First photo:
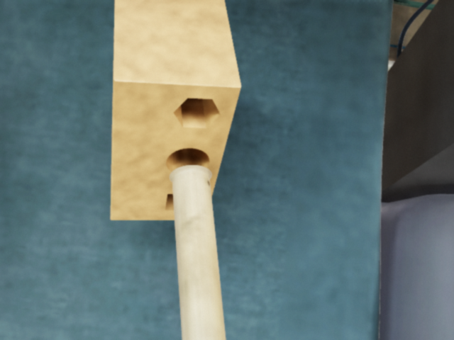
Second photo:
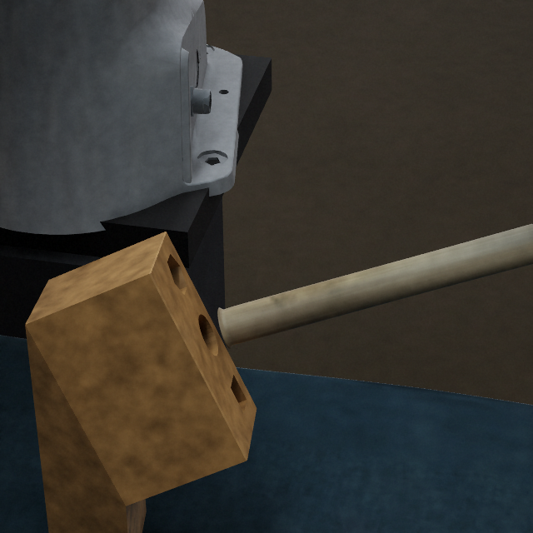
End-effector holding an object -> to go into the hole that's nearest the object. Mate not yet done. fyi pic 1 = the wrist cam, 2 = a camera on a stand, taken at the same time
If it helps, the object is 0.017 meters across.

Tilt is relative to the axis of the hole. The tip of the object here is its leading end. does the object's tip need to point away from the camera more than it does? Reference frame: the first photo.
yes
